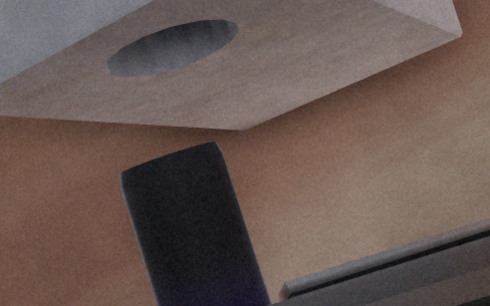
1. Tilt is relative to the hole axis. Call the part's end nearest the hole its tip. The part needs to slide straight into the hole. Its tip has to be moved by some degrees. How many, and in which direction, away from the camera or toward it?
7 degrees, away from the camera.
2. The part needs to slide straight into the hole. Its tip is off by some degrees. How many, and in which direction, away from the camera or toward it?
7 degrees, toward the camera.
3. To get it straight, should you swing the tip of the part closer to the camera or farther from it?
farther
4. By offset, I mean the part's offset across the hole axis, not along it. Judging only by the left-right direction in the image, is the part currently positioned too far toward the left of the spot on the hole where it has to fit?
Yes
